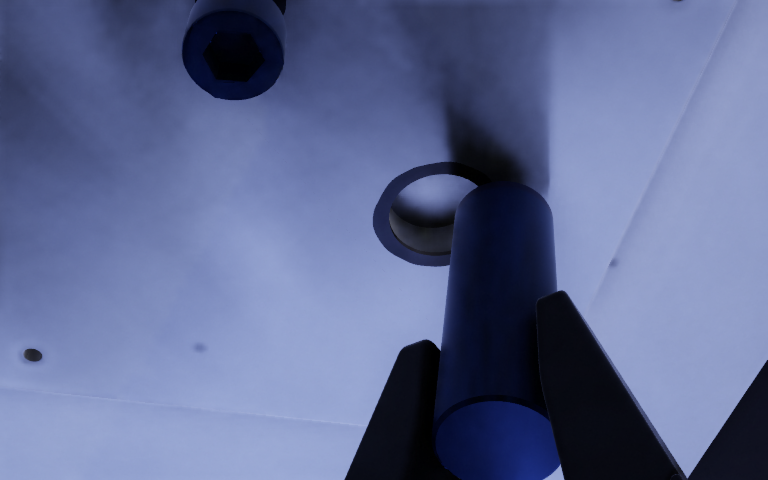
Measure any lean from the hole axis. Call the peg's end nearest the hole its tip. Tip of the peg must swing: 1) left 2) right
1
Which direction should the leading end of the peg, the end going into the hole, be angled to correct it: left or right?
left
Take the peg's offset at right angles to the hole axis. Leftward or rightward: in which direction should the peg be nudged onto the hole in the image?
Leftward
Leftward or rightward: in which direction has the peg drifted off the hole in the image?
Rightward
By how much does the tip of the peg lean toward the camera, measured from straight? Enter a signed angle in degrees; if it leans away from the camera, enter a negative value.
-6°
